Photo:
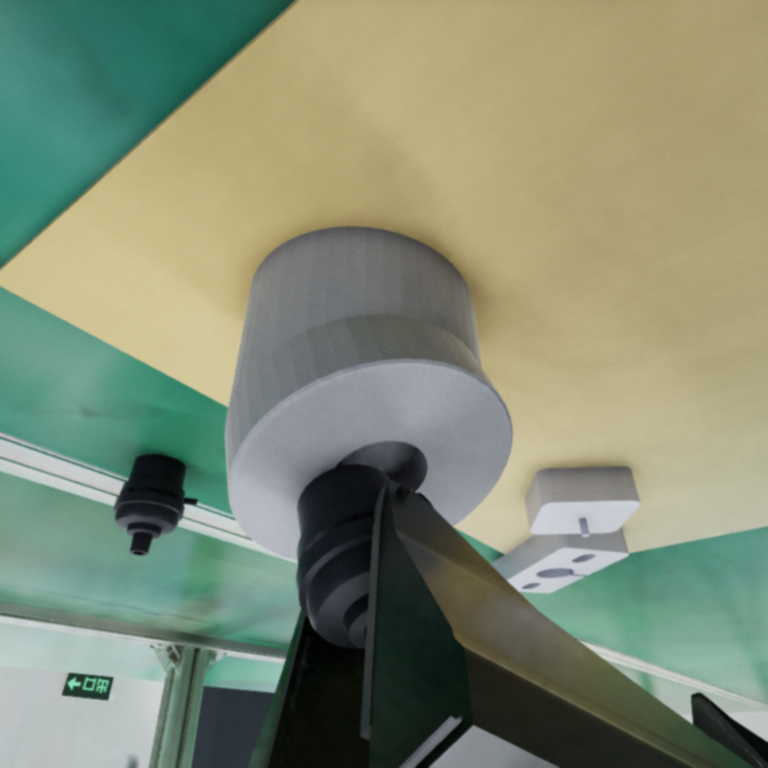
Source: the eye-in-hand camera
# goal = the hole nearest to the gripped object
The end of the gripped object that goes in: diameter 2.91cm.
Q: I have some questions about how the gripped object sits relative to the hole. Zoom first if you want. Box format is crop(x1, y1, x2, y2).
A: crop(200, 330, 480, 610)
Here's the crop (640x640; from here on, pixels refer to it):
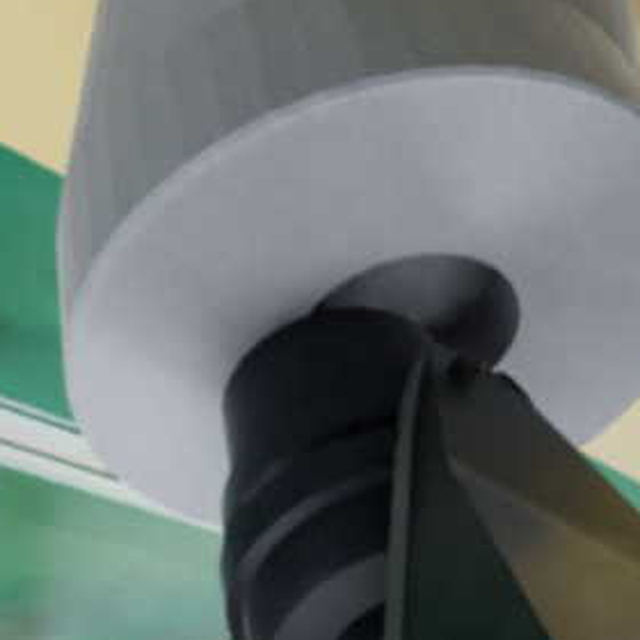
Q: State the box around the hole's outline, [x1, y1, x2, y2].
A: [292, 253, 519, 416]
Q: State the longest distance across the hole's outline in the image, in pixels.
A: 235
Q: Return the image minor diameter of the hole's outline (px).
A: 151
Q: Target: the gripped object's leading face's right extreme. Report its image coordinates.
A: x=441, y=357
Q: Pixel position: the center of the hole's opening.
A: x=408, y=339
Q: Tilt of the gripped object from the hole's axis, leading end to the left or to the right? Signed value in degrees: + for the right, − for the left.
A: -2
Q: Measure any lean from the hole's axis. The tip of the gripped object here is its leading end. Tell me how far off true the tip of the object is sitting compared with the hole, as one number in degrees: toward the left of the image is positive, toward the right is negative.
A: 2°
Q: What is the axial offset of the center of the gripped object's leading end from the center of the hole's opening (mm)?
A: 3.5
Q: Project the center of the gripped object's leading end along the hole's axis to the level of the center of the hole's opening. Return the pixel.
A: x=328, y=373
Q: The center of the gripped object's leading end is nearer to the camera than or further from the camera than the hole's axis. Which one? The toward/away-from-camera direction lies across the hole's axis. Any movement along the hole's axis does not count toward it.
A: Further
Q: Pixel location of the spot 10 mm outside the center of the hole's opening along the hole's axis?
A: x=428, y=399
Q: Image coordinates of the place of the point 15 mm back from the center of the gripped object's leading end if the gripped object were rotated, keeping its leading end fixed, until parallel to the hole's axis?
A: x=360, y=493
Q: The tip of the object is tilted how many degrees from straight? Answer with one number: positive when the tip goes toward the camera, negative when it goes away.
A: -6°
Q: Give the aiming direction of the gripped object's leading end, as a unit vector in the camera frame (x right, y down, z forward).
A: [-0.27, -0.52, 0.81]
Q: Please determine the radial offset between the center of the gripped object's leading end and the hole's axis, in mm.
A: 11.1
